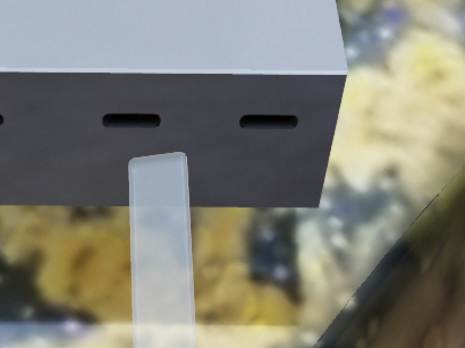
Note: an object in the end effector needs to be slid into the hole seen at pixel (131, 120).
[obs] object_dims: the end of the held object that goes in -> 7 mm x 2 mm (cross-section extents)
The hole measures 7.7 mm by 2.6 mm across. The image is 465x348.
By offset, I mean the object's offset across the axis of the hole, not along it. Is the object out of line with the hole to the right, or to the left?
right

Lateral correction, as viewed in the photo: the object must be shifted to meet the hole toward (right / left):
Left

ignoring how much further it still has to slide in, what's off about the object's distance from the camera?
it's too close

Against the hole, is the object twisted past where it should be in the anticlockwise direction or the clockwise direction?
anticlockwise

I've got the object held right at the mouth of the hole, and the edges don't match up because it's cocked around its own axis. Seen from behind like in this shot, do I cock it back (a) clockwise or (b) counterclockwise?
a

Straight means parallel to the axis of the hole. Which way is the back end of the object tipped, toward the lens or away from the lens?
Away from the lens

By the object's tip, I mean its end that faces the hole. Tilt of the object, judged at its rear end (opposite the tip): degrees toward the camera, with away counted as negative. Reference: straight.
-8°
